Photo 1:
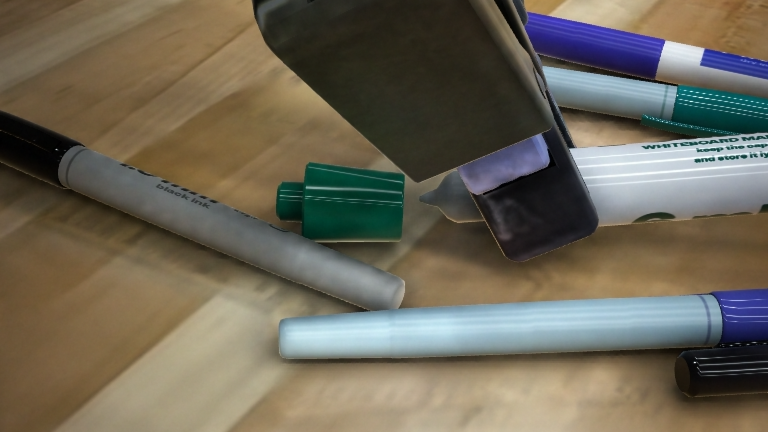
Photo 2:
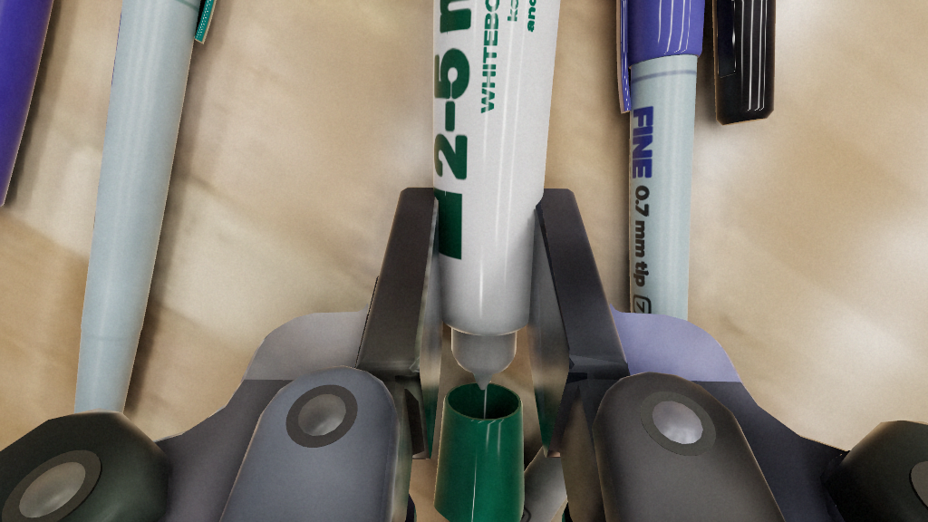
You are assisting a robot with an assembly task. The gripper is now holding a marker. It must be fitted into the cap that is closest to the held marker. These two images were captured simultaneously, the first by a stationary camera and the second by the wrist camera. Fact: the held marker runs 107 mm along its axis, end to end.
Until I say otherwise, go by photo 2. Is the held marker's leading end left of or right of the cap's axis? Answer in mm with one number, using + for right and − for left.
0
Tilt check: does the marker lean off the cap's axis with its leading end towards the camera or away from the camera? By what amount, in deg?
8° away
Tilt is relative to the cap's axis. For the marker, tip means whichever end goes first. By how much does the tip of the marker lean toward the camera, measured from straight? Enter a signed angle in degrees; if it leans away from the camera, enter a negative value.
-8°
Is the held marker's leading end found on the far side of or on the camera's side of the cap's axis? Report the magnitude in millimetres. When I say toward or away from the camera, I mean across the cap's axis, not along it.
2 mm to the camera's side
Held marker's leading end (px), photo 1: (419, 199)
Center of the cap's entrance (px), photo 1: (402, 207)
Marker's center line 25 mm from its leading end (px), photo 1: (530, 190)
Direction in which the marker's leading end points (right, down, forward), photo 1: [-0.99, 0.08, 0.08]
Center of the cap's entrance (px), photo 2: (483, 400)
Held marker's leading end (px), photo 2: (482, 388)
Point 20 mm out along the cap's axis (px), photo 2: (488, 302)
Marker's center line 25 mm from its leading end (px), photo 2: (488, 264)
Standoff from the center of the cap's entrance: 4 mm
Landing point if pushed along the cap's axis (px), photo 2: (481, 405)
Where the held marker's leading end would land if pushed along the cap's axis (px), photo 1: (403, 198)
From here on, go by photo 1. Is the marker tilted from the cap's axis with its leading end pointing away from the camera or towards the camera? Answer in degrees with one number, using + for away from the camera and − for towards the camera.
4
